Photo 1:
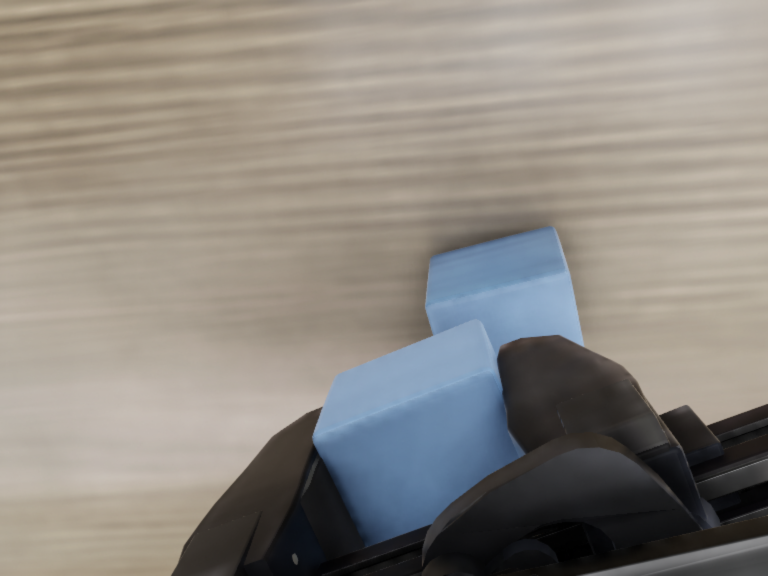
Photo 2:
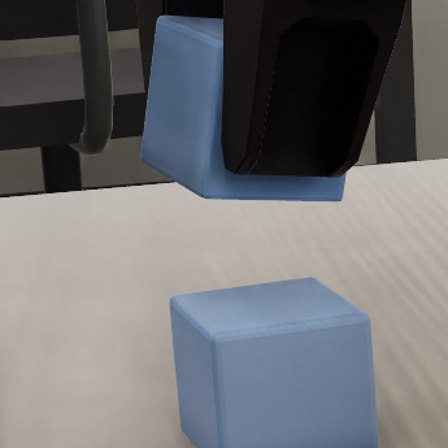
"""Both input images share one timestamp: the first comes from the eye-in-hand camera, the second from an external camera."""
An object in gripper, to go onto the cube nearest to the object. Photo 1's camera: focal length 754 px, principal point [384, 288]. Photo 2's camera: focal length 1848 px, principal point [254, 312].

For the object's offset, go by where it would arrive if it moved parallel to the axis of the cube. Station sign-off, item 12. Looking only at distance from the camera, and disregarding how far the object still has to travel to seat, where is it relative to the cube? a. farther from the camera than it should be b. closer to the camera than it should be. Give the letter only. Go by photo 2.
a
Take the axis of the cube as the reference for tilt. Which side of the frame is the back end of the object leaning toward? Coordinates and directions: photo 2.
Right
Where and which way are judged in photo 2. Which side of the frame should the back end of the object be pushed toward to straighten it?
Left
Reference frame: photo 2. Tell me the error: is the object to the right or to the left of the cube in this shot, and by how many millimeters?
To the left, 4 millimeters
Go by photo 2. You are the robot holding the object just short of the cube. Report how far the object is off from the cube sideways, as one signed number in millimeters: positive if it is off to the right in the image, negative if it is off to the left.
-4 mm
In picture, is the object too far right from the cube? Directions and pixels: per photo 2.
No
